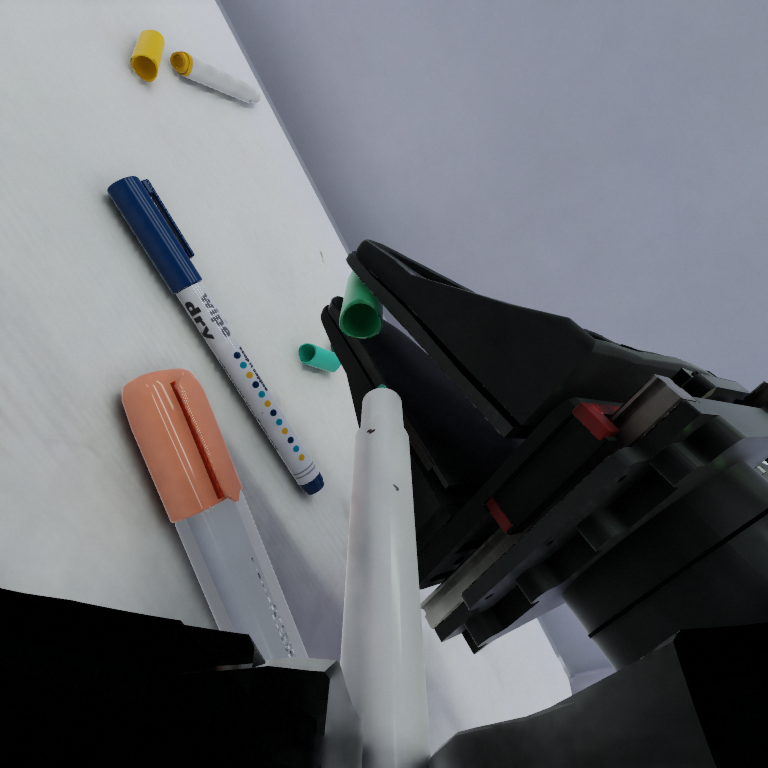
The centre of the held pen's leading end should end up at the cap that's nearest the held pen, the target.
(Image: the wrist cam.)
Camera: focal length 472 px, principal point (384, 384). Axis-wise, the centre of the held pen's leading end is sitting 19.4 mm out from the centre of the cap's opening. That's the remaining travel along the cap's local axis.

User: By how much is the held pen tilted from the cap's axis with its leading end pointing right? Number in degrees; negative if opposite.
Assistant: -1

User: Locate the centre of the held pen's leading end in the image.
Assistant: (381, 385)

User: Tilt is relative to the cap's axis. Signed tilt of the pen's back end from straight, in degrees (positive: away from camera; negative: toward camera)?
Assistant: +5°

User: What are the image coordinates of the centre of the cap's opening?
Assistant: (360, 320)

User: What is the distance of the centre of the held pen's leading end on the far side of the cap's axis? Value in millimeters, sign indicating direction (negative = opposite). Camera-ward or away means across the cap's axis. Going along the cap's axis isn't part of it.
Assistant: 8.5

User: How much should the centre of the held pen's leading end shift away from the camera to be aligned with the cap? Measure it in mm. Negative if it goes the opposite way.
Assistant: -8.5

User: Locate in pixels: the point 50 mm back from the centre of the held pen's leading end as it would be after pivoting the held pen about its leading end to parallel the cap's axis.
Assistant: (380, 552)

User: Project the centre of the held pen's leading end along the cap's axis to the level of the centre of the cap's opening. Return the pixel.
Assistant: (382, 349)

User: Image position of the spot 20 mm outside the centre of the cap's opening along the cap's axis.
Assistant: (357, 355)

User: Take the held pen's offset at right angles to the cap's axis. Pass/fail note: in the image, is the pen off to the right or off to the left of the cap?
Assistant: Off to the right
